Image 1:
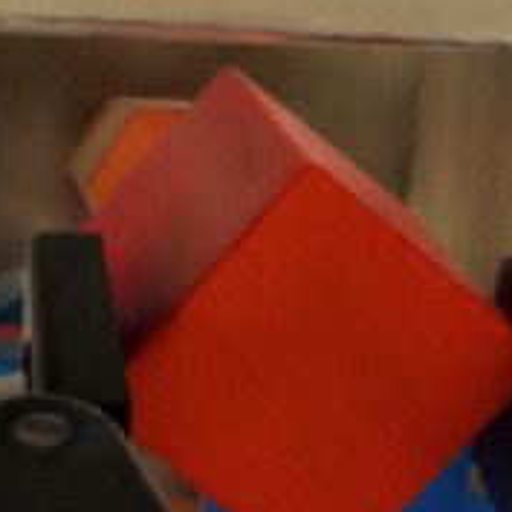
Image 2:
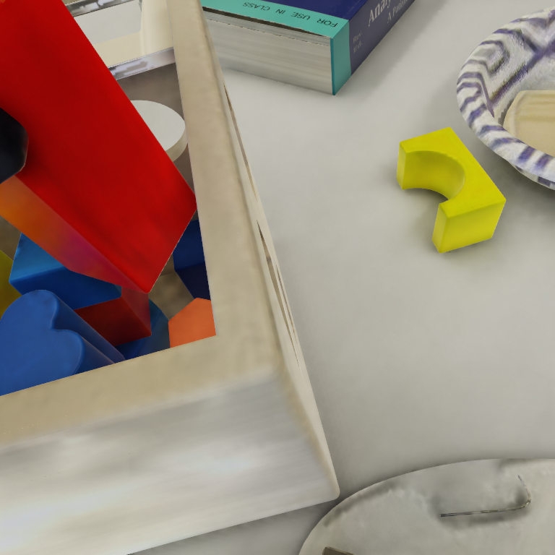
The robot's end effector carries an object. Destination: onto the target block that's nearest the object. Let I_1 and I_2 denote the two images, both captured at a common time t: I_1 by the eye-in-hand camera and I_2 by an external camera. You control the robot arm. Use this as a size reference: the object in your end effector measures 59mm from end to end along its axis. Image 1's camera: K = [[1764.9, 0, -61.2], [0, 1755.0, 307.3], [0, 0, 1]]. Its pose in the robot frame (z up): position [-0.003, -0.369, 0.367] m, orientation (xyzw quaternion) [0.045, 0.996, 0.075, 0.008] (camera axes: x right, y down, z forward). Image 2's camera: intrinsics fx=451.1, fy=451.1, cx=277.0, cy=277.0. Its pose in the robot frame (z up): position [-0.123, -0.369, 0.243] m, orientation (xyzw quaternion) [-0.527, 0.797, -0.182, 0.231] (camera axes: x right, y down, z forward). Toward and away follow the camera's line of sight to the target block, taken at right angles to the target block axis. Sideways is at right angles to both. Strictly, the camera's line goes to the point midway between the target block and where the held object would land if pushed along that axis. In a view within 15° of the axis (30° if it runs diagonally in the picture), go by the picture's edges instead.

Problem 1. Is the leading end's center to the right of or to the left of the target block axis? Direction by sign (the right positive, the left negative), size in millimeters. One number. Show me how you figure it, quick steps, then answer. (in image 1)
Leading end at (236, 227), target block at (181, 190)
Gap along the axis ≈ 54.3 mm
Pushed straight on, it lands at (179, 189)
Its miss has a component of 1.5 px to the left
Scale that way ≈ 6.66 px/mm
Offset = 1.5 / 6.66 = 0.2 mm
Answer: -0.2
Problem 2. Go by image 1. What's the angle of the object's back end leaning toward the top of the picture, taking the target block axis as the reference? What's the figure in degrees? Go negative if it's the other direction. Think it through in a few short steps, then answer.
Leading end at (236, 227)
50 mm back along its center line: (311, 352)
If it were straight, that would be at (322, 284)
The difference has a component of 69.2 px toward the bottom of the picture
At about 10.65 px/mm, that's 69.2 / 10.65 = 6.5 mm
Its back end leans asin(6.5 / 50) = 7° that way, so its leading end points toward the top of the picture
Answer: -7
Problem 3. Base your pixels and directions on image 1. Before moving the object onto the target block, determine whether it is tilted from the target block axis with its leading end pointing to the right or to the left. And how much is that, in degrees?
Right, 1°
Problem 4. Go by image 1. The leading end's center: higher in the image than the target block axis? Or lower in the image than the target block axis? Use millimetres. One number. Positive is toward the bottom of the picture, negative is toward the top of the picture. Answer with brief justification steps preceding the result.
Leading end at (236, 227), target block at (181, 190)
Gap along the axis ≈ 54.3 mm
Pushed straight on, it lands at (179, 189)
Its miss has a component of 0.8 px toward the top of the picture
Scale that way ≈ 6.61 px/mm
Offset = 0.8 / 6.61 = 0.1 mm
Answer: -0.1
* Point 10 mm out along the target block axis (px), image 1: (189, 196)
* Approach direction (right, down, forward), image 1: [0.01, -0.15, 0.99]
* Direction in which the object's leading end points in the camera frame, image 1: [0.02, -0.28, 0.96]
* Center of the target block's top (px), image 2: (200, 328)
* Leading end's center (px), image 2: (135, 237)
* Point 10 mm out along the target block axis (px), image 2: (191, 315)
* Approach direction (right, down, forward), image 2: [0.18, 0.53, 0.83]
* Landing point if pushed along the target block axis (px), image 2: (200, 327)
